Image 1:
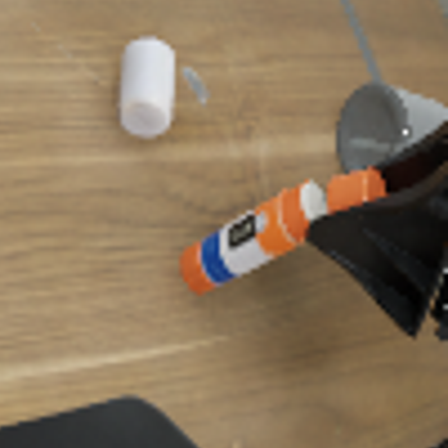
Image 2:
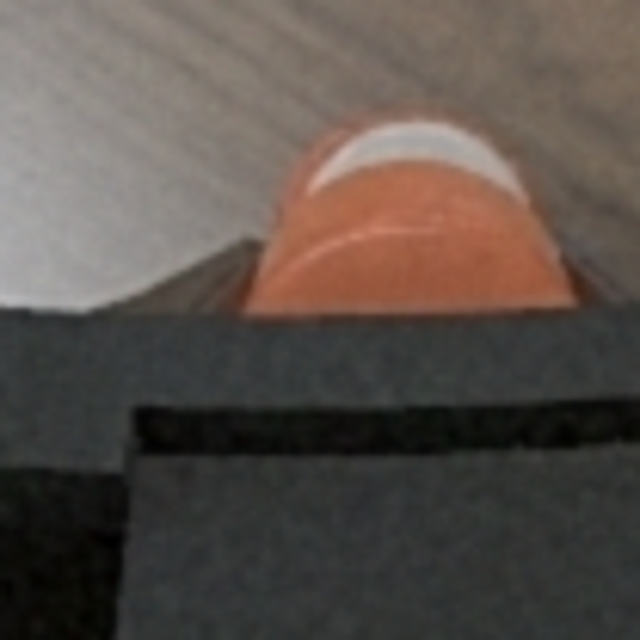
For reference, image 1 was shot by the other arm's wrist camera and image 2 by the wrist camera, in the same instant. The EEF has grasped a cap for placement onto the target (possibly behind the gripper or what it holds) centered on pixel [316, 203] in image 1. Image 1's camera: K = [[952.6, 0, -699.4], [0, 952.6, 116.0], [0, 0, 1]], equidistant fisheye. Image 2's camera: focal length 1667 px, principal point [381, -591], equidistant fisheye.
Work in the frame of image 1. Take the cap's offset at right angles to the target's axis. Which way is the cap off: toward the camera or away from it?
Away from the camera, 0.9 mm.
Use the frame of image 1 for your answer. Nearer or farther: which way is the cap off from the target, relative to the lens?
Farther
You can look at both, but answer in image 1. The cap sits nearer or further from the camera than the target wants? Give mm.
Further, 0.9 mm.
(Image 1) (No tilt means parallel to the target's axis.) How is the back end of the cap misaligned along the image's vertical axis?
Tilted down
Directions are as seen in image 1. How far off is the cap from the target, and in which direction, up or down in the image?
6.8 mm down
